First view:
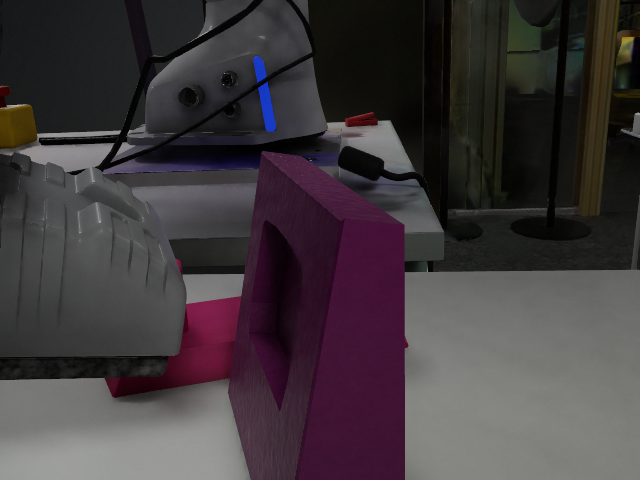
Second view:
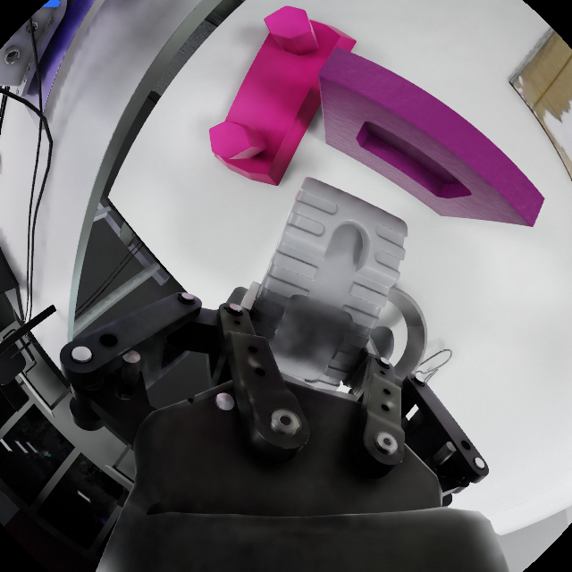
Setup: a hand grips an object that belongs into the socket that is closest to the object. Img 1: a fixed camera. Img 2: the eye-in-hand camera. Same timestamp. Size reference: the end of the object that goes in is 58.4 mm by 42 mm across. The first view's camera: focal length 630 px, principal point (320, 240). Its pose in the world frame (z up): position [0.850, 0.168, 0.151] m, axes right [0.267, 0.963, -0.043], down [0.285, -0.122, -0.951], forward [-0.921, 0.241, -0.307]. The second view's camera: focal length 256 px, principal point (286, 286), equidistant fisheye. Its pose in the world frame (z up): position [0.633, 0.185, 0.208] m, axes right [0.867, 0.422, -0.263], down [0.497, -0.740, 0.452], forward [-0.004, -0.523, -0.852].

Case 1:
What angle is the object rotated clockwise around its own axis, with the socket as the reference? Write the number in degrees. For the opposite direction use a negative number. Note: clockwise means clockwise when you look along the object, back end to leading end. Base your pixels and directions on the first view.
+7

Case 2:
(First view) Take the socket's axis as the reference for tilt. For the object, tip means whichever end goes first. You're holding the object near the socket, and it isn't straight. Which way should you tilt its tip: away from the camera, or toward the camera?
toward

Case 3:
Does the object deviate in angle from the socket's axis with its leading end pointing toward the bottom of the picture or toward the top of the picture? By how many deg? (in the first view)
1° up

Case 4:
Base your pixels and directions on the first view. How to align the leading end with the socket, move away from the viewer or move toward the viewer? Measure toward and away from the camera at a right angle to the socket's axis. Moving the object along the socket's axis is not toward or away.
Toward
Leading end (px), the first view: (171, 280)
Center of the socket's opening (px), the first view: (271, 302)
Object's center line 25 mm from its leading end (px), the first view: (94, 276)
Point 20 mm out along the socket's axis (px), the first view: (212, 299)
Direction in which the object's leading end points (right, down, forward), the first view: [0.91, 0.07, 0.41]
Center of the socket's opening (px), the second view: (410, 163)
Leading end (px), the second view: (356, 197)
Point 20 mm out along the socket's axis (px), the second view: (393, 194)
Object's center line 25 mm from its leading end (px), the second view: (337, 241)
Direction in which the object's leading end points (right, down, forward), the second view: [0.37, -0.88, -0.31]
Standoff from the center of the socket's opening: 3.2 cm
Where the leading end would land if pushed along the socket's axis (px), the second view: (384, 147)
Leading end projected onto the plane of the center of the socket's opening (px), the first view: (263, 285)

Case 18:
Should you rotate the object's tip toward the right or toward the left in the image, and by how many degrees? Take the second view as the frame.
Toward the right, 7°

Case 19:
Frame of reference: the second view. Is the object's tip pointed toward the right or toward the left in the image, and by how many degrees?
Toward the left, 7°
